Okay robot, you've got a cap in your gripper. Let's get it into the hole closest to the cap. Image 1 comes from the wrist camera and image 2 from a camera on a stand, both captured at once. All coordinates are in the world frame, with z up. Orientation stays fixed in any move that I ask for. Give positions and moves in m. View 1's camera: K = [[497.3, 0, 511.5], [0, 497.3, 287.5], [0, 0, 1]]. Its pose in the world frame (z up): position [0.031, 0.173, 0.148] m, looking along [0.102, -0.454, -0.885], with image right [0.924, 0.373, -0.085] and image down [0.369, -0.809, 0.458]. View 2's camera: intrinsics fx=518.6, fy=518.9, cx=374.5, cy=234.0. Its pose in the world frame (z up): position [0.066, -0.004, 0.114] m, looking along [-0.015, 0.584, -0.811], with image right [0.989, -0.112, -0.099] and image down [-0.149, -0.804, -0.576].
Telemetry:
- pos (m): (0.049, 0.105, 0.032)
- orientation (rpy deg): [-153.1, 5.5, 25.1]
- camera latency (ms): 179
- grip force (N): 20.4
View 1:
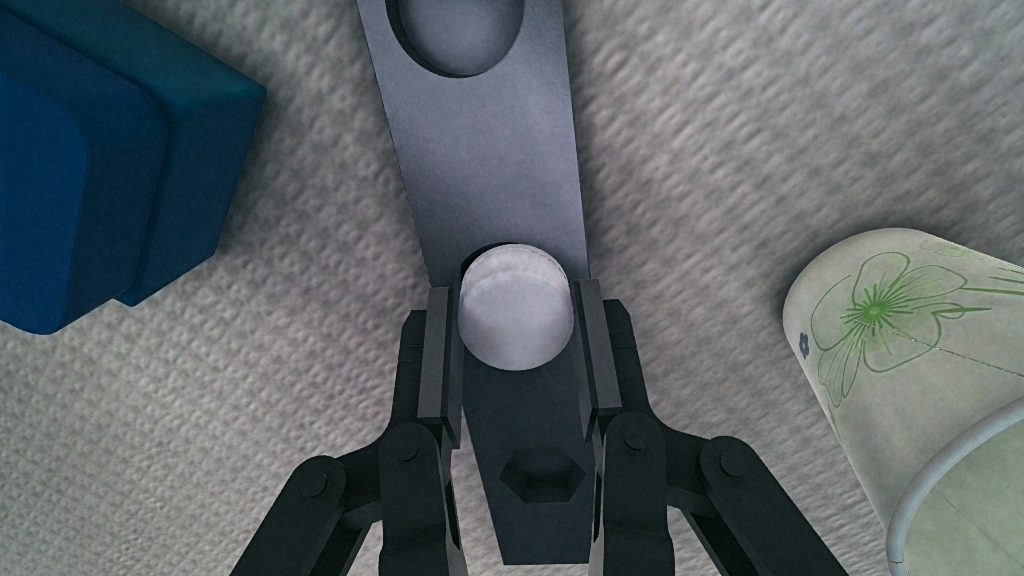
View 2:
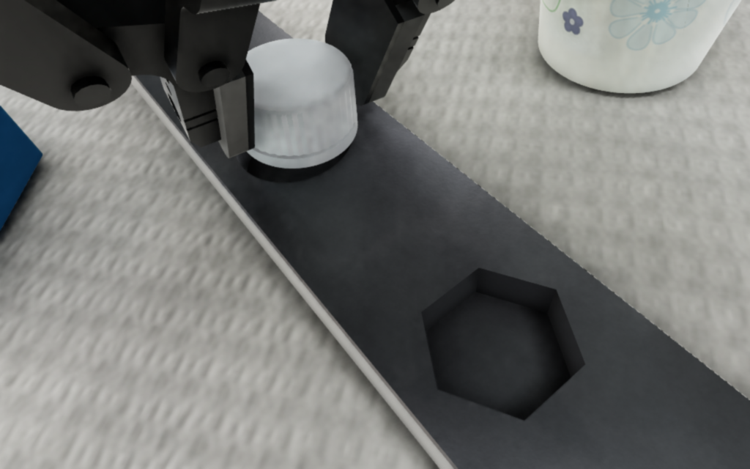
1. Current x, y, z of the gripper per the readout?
(0.049, 0.105, 0.032)
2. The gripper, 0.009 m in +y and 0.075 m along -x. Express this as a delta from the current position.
(-0.075, 0.009, 0.000)
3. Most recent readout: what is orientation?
[-153.1, 5.5, 25.1]
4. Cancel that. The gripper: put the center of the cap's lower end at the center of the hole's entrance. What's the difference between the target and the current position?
(-0.002, -0.002, -0.002)
